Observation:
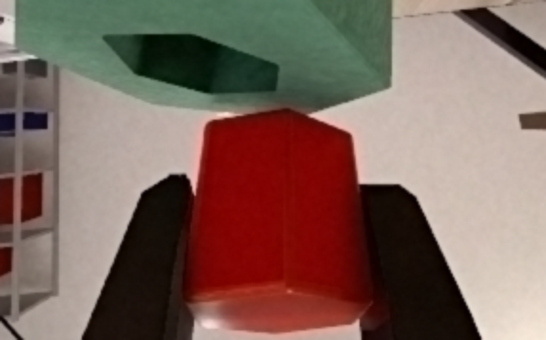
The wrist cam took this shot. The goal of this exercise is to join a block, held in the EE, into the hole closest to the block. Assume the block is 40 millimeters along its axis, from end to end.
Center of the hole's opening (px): [200, 69]
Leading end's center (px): [280, 147]
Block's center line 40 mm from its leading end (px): [280, 315]
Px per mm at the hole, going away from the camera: 1.4
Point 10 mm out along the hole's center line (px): [192, 108]
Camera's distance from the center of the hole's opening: 11.1 cm
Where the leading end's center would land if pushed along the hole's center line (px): [285, 102]
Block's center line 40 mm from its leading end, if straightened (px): [259, 316]

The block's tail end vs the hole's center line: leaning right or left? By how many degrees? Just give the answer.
Right, 4 deg

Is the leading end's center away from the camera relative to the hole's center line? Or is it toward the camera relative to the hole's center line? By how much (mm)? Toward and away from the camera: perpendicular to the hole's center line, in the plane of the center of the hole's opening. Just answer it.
Away, 17.8 mm

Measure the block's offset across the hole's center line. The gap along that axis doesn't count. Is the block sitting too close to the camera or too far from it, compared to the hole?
Too far

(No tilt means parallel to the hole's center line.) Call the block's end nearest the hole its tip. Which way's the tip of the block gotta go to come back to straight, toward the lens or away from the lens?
Toward

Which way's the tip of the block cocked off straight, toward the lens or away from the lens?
Away
